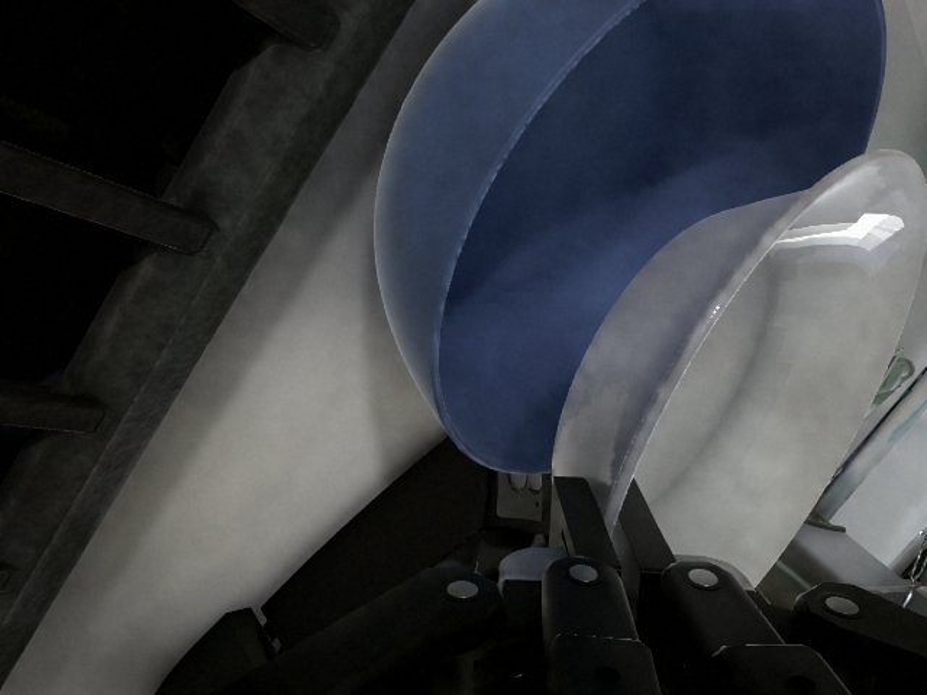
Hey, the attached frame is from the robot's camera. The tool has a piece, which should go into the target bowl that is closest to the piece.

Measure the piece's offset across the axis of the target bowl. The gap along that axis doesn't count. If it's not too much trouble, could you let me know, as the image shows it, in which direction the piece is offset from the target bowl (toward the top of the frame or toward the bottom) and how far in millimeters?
Toward the bottom of the frame, 30.0 mm
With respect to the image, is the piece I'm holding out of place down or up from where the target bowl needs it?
down
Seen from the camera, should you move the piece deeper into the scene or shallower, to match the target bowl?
Deeper
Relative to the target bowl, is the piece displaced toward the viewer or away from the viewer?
Toward the viewer
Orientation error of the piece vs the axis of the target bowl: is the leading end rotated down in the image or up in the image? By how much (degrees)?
down, 10.3°
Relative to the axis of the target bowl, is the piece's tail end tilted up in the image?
yes
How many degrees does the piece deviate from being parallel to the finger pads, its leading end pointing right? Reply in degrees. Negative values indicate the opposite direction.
-43.7
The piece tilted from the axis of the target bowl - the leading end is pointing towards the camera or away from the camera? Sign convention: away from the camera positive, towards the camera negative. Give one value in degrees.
-0.6
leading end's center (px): (662, 377)
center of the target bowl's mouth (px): (676, 248)
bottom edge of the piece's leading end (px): (581, 523)
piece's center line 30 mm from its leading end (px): (767, 432)
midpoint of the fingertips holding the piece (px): (589, 523)
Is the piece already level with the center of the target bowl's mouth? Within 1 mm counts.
no
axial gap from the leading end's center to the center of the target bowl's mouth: 28.3 mm
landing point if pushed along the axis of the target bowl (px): (589, 318)
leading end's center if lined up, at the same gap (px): (753, 300)
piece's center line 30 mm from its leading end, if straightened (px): (753, 450)
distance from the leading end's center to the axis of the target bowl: 33.4 mm
